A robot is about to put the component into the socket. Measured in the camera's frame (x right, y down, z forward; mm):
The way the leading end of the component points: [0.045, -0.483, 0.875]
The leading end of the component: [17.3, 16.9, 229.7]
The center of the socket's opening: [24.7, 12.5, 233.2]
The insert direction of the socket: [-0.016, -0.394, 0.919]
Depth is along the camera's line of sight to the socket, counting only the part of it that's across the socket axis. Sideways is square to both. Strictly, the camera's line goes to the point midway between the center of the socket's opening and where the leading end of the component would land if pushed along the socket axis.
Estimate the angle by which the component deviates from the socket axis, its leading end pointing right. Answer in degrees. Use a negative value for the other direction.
5
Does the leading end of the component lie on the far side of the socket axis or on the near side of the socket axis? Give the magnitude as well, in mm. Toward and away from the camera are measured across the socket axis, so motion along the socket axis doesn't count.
1 mm to the far side
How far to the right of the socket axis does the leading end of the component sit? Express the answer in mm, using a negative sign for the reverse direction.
-8
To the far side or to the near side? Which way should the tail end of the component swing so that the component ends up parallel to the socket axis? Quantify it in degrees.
5 degrees to the near side
